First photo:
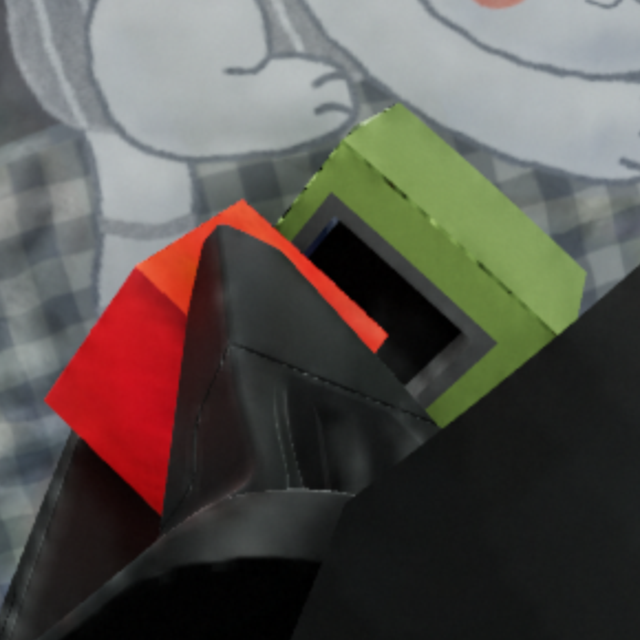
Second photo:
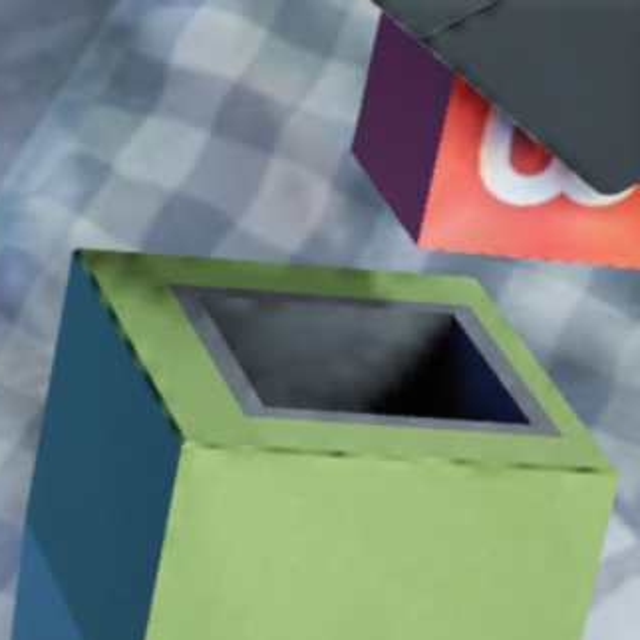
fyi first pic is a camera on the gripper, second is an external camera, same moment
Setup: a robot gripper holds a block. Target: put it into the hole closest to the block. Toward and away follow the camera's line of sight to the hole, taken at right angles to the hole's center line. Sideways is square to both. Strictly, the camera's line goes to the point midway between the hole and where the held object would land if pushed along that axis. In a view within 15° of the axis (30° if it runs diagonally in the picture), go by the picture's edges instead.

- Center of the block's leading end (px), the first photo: (261,327)
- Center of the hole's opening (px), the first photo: (349,337)
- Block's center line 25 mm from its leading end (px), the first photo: (183,400)
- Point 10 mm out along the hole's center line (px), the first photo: (330,361)
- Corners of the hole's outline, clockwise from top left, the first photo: (334,215), (473,342), (361,445), (237,332)
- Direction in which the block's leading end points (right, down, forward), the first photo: [0.47, -0.37, 0.80]
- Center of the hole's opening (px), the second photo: (361,358)
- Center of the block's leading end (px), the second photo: (504,210)
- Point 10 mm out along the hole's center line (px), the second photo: (377,281)
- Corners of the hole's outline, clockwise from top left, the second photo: (197,295), (452,313), (531,425), (264,407)
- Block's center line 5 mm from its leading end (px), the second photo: (513,171)
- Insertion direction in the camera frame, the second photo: [-0.16, 0.91, 0.38]
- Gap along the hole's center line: 21 mm
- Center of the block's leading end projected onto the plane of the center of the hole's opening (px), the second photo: (468,378)
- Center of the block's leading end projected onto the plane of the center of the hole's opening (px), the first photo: (310,278)

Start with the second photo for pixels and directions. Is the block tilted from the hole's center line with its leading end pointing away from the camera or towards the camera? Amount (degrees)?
0 degrees

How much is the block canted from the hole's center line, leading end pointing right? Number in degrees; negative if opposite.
-1
